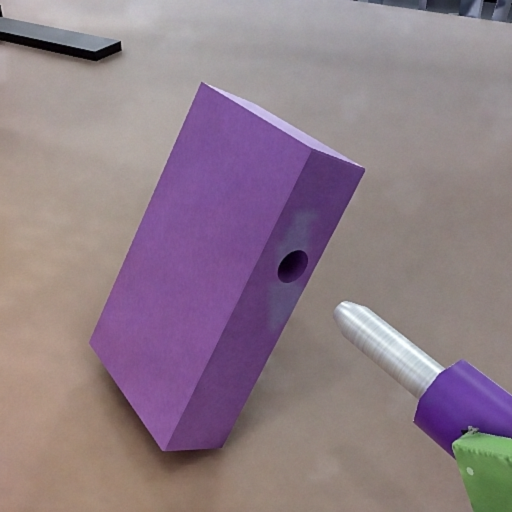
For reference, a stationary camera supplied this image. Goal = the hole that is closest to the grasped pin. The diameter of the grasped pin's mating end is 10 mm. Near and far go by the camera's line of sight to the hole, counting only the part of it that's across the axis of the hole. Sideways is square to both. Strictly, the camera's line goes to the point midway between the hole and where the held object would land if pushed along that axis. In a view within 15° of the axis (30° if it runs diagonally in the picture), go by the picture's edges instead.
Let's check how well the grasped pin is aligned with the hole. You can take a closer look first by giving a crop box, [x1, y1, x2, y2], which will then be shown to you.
[250, 210, 470, 430]
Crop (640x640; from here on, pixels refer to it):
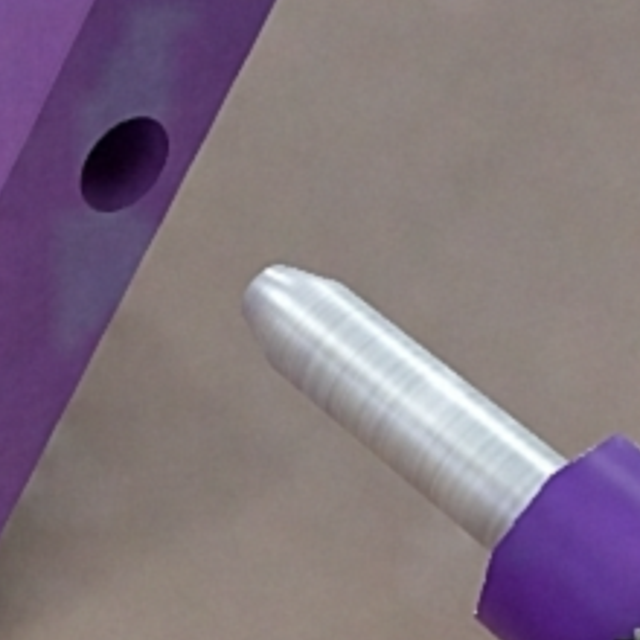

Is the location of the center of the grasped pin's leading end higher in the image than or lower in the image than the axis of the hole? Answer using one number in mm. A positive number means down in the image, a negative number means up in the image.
0.8

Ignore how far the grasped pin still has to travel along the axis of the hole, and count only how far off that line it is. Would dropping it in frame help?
No

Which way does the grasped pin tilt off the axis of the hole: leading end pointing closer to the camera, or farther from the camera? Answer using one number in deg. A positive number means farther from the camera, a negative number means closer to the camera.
-4

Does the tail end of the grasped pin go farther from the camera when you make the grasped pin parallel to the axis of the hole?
no

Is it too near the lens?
No

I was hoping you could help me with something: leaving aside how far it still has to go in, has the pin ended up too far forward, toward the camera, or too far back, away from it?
back

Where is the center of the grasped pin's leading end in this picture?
(263, 290)

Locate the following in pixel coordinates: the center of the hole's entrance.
(124, 165)

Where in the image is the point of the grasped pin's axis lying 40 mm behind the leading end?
(594, 560)

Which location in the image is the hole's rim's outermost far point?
(151, 187)

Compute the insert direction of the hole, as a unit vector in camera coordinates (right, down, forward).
[-0.55, -0.47, 0.69]

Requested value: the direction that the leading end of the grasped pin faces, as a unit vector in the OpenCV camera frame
[-0.60, -0.50, 0.63]

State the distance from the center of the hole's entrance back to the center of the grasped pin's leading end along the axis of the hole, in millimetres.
21.4 mm

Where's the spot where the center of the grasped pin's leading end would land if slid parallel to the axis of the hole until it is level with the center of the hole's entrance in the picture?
(129, 178)

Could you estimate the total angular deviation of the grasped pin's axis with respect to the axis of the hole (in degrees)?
4°
